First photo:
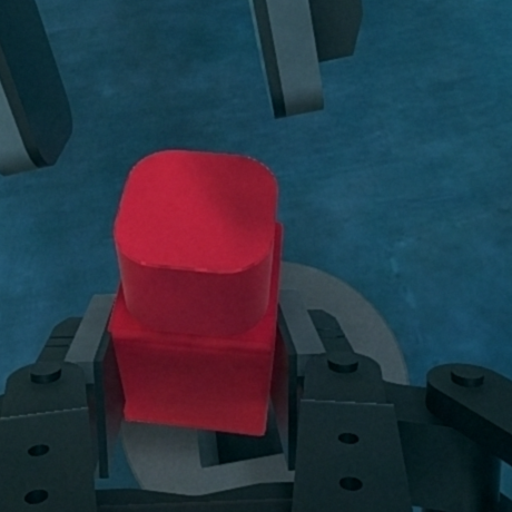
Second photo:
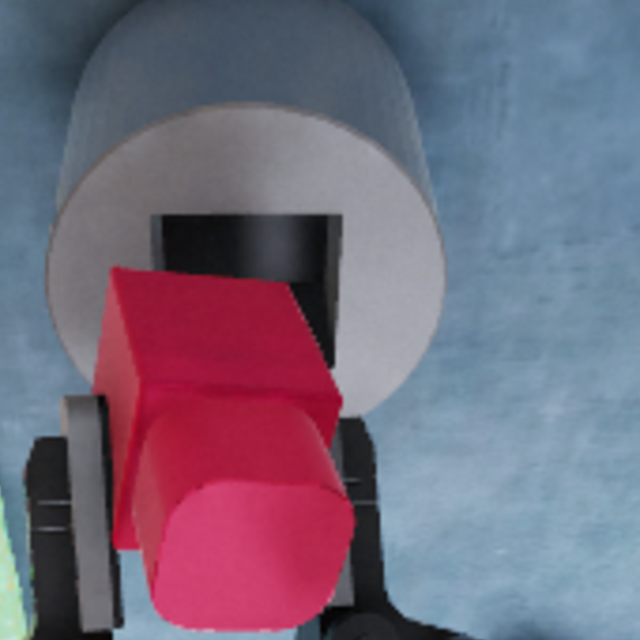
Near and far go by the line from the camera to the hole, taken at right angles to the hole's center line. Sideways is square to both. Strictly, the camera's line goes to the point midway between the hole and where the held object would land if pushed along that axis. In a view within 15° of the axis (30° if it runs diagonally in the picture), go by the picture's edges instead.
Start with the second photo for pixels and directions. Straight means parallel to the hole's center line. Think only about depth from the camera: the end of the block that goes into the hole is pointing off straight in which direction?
Away from the camera
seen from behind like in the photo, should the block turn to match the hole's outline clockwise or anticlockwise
anticlockwise
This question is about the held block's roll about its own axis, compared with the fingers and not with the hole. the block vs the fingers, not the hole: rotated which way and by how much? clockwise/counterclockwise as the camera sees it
clockwise, 9°
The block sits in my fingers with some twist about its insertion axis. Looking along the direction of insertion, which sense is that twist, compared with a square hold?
Clockwise
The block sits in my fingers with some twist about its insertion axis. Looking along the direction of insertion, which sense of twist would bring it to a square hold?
Counterclockwise
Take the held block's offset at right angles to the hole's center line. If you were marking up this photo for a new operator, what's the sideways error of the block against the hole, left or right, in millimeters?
Left, 11 mm
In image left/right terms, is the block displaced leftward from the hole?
Yes
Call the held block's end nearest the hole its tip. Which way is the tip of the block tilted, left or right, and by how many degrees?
Left, 11 degrees
